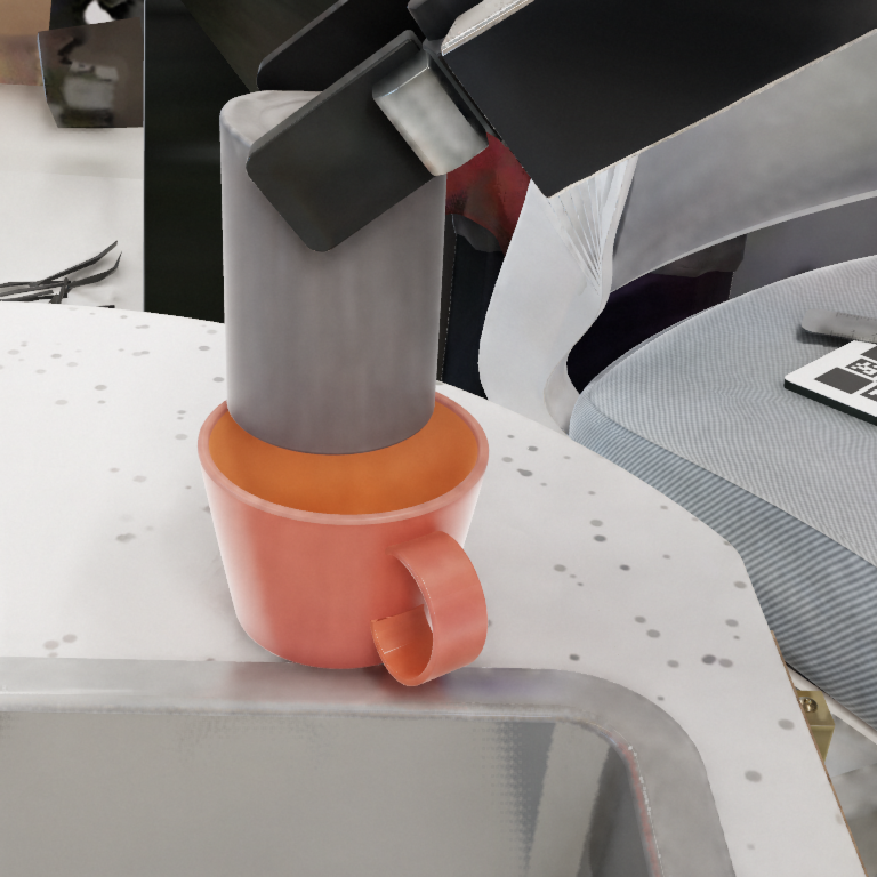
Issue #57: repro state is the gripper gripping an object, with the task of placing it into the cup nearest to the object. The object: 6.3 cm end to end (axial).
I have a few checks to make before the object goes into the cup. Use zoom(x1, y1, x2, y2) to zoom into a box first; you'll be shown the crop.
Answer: zoom(100, 230, 640, 770)
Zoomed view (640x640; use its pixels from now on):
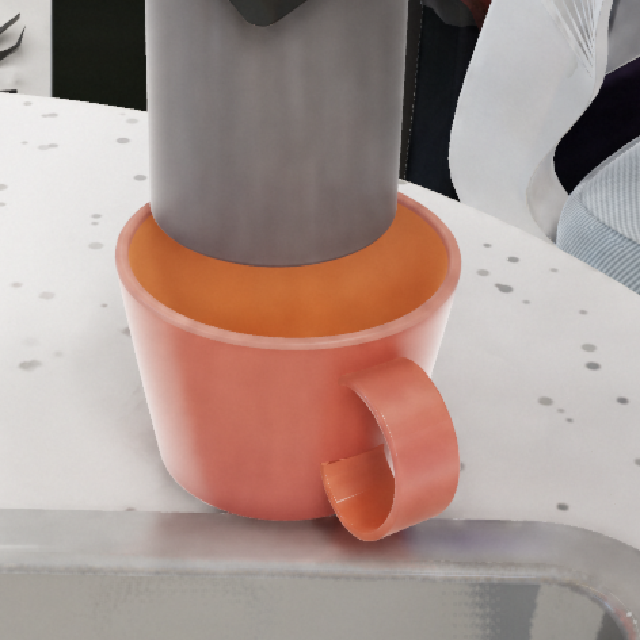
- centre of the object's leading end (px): x=274, y=205
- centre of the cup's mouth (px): x=290, y=247
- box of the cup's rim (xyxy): [129, 173, 446, 336]
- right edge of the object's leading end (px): x=396, y=208
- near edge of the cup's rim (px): x=288, y=336
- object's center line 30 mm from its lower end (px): x=276, y=49
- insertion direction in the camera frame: [-0.06, 0.86, 0.51]
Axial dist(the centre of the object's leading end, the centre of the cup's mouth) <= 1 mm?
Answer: yes
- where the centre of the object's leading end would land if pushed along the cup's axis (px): x=274, y=207
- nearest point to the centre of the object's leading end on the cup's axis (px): x=290, y=245
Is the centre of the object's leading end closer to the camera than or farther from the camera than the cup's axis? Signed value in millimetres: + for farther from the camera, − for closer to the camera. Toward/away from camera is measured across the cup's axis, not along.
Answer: 14
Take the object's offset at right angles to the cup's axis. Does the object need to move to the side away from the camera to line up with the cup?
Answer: No
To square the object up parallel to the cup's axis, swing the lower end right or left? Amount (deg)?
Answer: 0 deg
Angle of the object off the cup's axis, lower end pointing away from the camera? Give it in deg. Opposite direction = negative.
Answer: 1
